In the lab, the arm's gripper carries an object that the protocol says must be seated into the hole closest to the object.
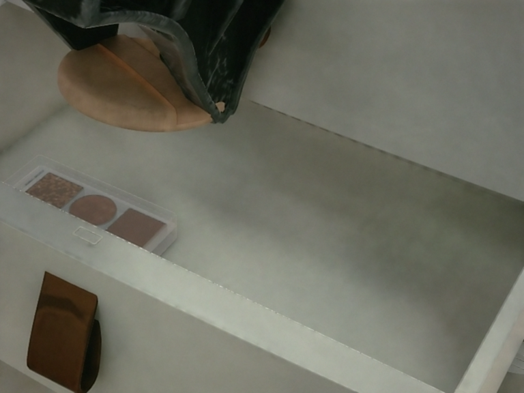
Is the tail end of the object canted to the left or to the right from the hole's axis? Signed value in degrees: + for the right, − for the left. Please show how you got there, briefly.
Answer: Bottom at (142, 93)
10 mm back along its center line: (145, 67)
If it were straight, that would be at (142, 69)
The difference has a component of 3.9 px to the right
At about 3.01 px/mm, that's 3.9 / 3.01 = 1.3 mm
Its tail end leans asin(1.3 / 10) = 7° that way, so its bottom points to the left
=> 7
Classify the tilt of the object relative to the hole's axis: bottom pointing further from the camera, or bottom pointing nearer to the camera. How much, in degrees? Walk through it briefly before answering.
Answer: If it were straight, the object would be seen about 55° from end-on
It's seen about 63° from end-on
Its tail end leans 63 - 55 = 8° further from the camera, so its bottom points nearer to the camera
=> 8° nearer
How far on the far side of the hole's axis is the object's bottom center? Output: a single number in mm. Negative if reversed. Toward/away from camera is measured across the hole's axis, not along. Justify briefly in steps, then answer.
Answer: Bottom at (142, 93), hole at (178, 156)
Gap along the axis ≈ 11.8 mm
Pushed straight in, it lands at (143, 121)
Its miss has a component of 35.1 px further from the camera
Scale that way ≈ 1.78 px/mm
Offset = 35.1 / 1.78 = 19.7 mm
=> 19.7
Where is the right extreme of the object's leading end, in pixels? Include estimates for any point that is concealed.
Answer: (225, 102)
